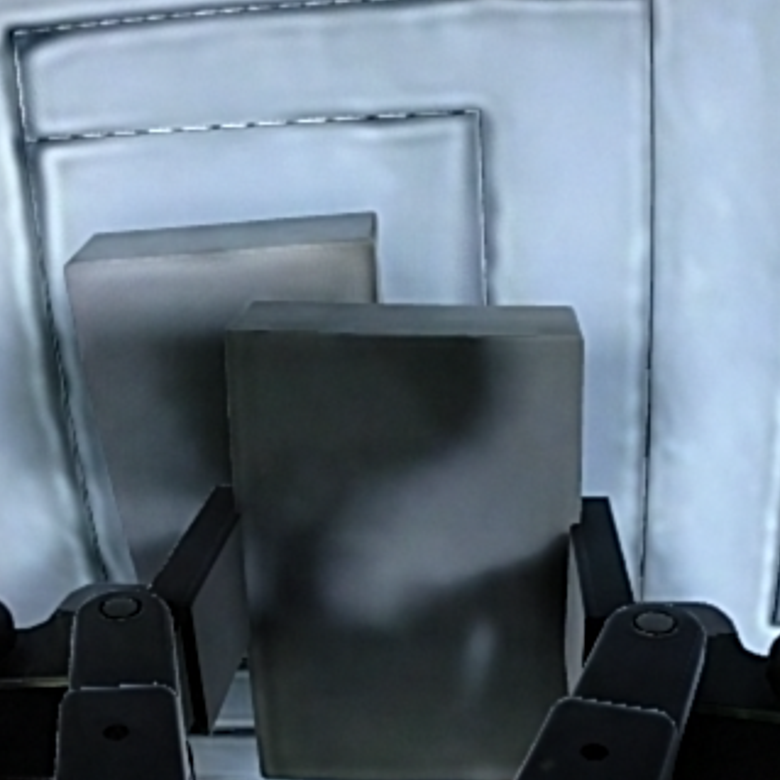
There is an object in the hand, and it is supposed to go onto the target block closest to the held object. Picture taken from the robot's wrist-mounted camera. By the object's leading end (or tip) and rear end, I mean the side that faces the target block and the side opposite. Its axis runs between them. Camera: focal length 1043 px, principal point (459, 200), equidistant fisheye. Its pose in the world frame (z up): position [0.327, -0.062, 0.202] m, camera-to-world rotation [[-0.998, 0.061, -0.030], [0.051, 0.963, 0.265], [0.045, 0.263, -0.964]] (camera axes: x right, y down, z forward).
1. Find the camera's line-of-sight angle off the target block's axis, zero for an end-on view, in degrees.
32 degrees

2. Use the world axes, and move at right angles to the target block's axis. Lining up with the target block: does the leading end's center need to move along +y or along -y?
-y

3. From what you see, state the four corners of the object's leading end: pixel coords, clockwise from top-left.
(249, 299), (578, 302), (562, 725), (279, 717)

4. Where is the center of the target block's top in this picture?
(244, 477)

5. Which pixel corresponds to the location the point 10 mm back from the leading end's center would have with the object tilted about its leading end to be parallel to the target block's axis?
(416, 569)

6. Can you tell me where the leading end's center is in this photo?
(415, 534)

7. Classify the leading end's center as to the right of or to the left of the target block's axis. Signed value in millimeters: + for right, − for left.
29

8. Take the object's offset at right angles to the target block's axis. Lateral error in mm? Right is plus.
29 mm

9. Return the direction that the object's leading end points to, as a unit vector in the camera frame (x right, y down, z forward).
[0.03, -0.15, 0.99]

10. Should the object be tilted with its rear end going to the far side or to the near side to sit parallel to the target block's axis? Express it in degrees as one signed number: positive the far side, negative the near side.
6

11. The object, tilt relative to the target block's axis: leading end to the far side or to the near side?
Far side

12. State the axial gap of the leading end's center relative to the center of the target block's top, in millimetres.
12 mm

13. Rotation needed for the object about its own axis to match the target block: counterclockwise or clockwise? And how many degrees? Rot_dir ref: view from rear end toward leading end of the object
Counterclockwise, 3 degrees

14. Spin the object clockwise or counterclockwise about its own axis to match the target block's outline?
Counterclockwise

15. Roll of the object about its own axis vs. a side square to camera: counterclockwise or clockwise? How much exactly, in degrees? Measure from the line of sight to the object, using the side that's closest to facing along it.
Counterclockwise, 9 degrees

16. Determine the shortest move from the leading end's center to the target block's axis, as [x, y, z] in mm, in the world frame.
[28.9, -5.5, 0.0]

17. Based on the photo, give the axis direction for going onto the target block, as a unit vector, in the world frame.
[0.00, 0.00, -1.00]

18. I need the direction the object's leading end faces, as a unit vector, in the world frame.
[-0.07, 0.12, -0.99]

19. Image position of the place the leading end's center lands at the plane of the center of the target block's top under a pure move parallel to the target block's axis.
(415, 497)

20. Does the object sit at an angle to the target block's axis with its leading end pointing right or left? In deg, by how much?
Right, 5 degrees

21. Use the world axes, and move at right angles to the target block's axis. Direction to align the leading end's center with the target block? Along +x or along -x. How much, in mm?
+x, 29 mm
